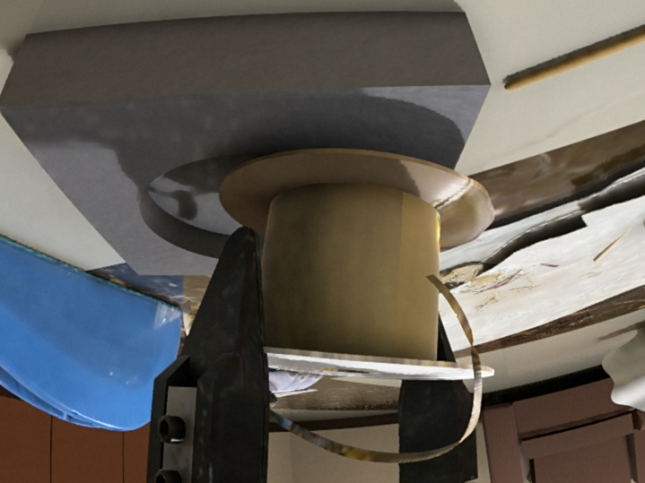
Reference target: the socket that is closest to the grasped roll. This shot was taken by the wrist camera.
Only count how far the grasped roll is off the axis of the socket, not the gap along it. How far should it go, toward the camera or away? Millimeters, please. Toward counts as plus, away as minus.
-18 mm

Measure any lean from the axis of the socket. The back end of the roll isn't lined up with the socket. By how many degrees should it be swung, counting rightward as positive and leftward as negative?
+10°

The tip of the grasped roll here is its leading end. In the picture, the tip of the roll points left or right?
right

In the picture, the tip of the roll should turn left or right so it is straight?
left

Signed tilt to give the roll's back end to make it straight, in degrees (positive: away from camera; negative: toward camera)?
-4°

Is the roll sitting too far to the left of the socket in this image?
No

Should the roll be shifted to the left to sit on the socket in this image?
Yes
